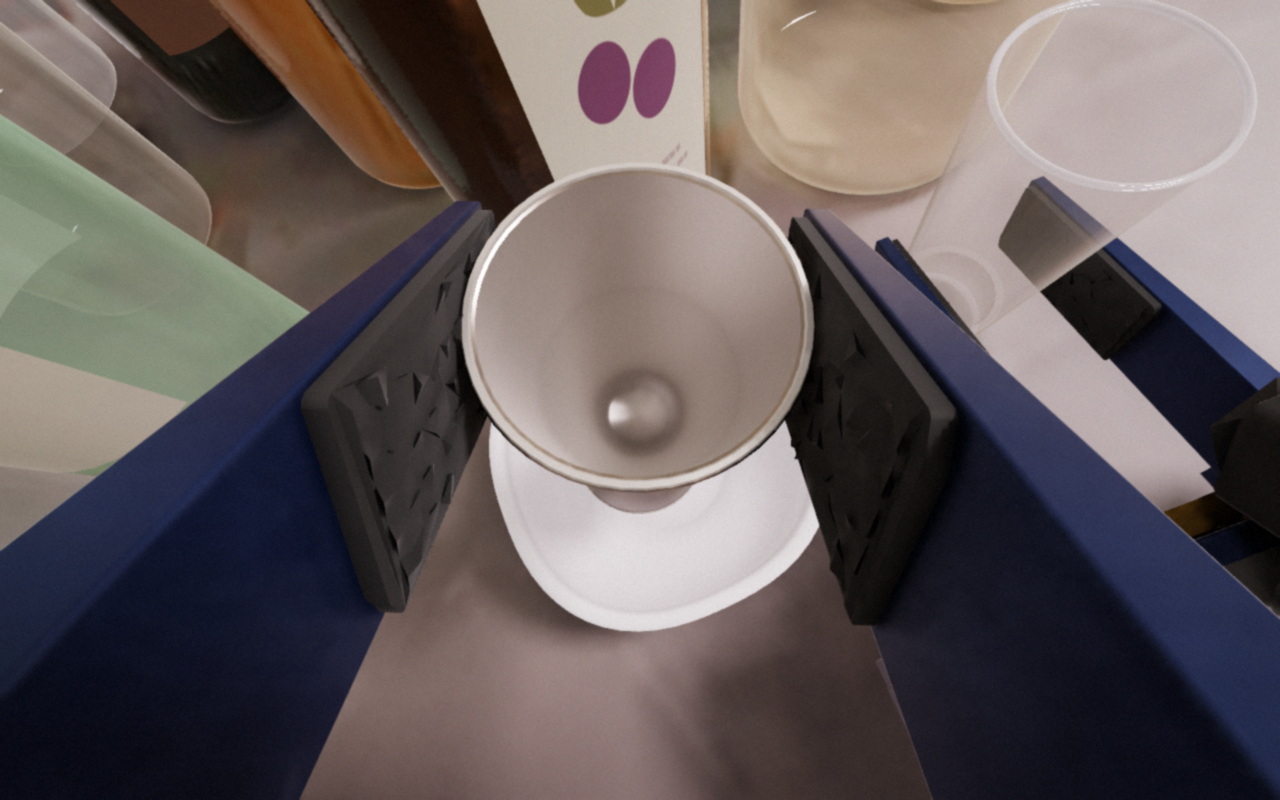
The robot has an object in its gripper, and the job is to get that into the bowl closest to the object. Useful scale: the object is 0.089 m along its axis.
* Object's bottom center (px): (639, 448)
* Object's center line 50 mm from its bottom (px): (642, 401)
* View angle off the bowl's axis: 13°
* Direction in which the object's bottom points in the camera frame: [-0.01, 0.26, 0.97]

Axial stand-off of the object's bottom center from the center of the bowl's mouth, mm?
Unclear when looking along the axis: probably 10 to 28 mm. A side view would help.
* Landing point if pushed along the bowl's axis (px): (648, 461)
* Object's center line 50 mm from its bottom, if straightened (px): (603, 396)

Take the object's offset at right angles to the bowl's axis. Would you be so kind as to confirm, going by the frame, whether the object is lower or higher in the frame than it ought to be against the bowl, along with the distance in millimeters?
Lower, 4.3 mm

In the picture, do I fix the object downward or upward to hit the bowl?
Fix it upward in the picture.

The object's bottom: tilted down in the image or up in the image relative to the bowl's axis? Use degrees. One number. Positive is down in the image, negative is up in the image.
-1

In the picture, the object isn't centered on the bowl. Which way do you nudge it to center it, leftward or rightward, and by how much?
Rightward, 0.8 mm

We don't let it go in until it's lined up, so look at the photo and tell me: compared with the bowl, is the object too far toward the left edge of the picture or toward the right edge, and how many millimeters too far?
Toward the left edge, 0.8 mm

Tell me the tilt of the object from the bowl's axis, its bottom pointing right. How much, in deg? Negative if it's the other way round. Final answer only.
-8

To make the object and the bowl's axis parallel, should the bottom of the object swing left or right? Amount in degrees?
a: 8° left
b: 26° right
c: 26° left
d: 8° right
d
